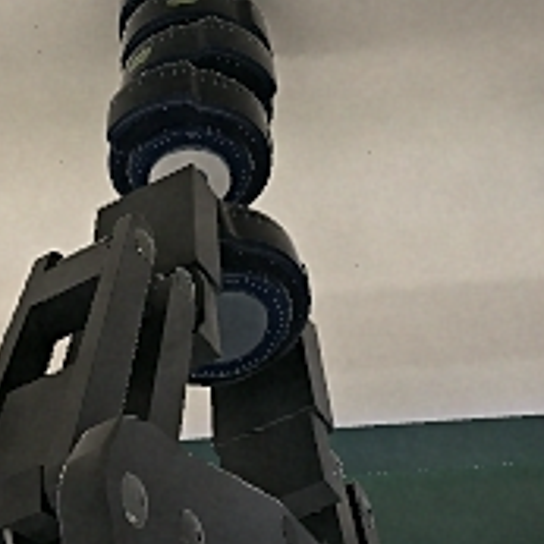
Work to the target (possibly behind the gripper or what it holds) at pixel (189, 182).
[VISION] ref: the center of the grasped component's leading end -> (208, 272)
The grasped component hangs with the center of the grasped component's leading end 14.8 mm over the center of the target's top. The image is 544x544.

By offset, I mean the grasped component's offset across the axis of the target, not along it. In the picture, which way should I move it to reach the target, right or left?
left
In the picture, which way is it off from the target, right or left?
right
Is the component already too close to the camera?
No
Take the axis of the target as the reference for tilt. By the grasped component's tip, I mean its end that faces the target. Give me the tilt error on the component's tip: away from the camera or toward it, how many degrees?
Away from the camera, 8°
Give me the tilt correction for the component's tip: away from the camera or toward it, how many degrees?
Toward the camera, 8°
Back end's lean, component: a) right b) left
a
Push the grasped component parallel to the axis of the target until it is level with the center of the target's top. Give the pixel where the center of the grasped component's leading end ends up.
(205, 208)
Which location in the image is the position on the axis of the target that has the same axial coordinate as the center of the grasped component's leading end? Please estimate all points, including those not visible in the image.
(191, 245)
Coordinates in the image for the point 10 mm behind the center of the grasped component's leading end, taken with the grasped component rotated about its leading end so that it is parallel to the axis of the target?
(210, 321)
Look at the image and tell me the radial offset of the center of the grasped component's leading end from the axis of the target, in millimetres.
6.8
